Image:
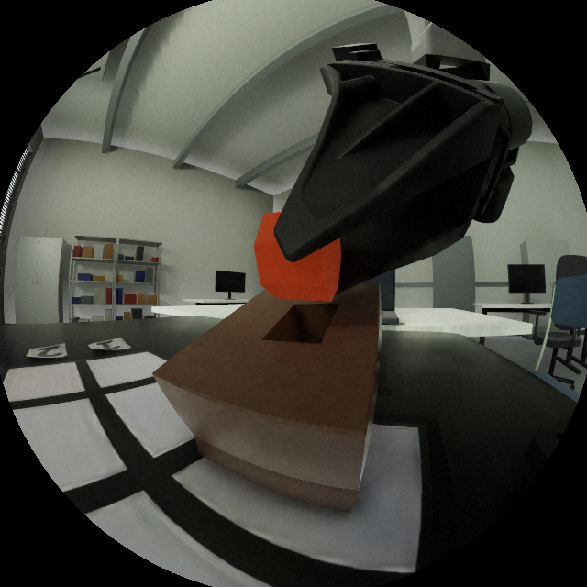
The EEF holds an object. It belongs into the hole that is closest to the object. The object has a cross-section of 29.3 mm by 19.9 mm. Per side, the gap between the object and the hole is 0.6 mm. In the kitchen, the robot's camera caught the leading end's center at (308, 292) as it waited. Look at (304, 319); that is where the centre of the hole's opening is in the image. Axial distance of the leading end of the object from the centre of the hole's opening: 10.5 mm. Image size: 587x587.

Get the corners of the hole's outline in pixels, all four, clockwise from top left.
(294, 304), (339, 303), (320, 343), (261, 339)

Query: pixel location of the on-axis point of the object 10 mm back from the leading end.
(305, 266)

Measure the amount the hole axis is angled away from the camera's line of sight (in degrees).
64

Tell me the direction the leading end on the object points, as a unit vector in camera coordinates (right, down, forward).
[0.11, 0.91, 0.39]

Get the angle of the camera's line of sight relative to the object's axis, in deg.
67

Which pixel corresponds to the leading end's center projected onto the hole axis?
(300, 293)

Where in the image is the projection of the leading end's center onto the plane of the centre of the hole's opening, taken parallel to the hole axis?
(312, 318)

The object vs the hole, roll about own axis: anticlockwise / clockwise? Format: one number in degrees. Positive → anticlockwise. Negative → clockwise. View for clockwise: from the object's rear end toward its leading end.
0

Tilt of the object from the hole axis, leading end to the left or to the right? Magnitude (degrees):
4° left

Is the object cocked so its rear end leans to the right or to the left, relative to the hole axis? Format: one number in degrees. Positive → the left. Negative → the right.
-4

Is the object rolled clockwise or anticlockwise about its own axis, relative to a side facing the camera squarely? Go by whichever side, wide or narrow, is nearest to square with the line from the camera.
Clockwise

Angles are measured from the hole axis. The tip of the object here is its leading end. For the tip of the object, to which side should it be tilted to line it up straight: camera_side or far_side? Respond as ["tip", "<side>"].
["tip", "camera_side"]

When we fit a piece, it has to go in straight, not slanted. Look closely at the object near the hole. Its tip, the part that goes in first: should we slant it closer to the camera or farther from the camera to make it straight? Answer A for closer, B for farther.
A

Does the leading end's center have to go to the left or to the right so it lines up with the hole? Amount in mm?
3.0 mm left
